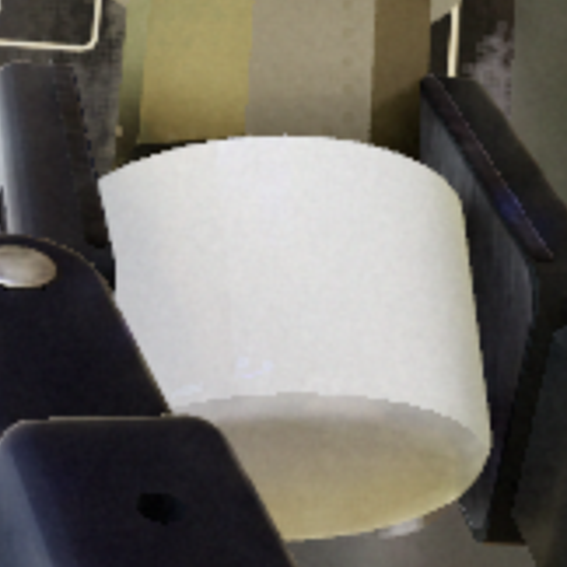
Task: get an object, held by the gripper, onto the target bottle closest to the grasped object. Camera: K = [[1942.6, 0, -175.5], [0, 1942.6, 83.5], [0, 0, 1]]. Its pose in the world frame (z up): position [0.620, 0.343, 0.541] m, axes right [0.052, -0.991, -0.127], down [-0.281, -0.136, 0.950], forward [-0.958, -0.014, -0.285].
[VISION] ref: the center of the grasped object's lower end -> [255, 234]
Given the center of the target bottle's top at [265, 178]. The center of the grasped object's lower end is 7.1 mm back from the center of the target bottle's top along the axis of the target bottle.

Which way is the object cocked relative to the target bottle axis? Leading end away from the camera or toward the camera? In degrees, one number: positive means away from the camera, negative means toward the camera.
13
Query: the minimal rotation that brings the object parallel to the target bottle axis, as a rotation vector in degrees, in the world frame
[-4, -15, 0]
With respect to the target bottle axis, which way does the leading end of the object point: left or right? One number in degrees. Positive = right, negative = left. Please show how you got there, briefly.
Leading end at [255, 234]
10 mm back along its center line: [266, 354]
If it were straight, that would be at [247, 362]
The difference has a component of 18.2 px right
At about 13.6 px/mm, that's 18.2 / 13.6 = 1.3 mm
Its rear end leans asin(1.3 / 10) = 7° that way, so its leading end points left
Answer: -7
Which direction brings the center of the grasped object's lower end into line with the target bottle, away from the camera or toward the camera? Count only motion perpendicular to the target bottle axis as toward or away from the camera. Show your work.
Leading end at [255, 234], target bottle at [265, 178]
Gap along the axis ≈ 7.1 mm
Pushed straight on, it lands at [261, 147]
Its miss has a component of 31.3 px toward the camera
Scale that way ≈ 3.32 px/mm
Offset = 31.3 / 3.32 = 9.4 mm
Answer: away
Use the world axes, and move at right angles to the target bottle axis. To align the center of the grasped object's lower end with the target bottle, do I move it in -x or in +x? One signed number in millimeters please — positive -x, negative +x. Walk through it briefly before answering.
Move right ≈ 0.4 mm, along [0.25, -0.97, 0.00]
Move away from the camera ≈ 9.4 mm, along [-0.97, -0.25, 0.00]
x: 0.4 × 0.25 + 9.4 × -0.97 = -9.0 mm
Answer: 9.0
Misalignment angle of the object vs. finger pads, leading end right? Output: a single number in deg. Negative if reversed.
-1
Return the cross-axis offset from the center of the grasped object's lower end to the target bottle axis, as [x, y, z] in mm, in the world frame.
[-9.0, -2.7, 0.0]
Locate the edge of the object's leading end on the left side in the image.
[56, 242]
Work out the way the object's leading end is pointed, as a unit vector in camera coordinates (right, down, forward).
[0.04, -0.85, 0.52]
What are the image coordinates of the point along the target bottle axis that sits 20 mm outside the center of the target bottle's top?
[249, 419]
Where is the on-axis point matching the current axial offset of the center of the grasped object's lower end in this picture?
[259, 262]
